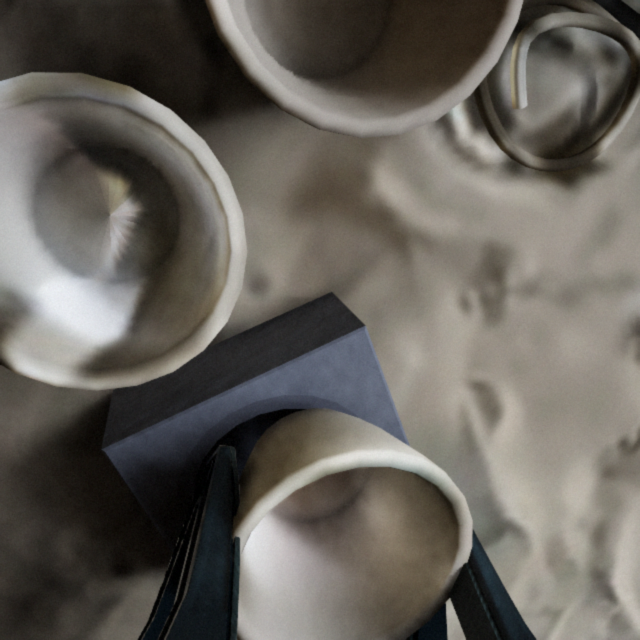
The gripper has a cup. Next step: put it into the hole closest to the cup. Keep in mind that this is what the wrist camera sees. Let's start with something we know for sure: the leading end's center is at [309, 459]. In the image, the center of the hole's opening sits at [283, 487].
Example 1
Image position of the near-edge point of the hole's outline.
[255, 415]
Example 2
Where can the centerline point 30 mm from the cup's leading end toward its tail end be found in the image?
[340, 537]
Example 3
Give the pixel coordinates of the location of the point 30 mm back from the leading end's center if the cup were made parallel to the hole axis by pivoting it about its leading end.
[341, 536]
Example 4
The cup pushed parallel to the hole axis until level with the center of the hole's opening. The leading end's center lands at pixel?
[308, 457]
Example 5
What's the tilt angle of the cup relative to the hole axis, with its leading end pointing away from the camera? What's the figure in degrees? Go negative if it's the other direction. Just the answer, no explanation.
0
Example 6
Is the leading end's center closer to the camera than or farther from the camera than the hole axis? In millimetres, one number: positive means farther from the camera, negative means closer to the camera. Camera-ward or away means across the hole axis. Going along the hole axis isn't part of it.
-6
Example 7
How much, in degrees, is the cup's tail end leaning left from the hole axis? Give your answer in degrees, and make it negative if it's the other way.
1
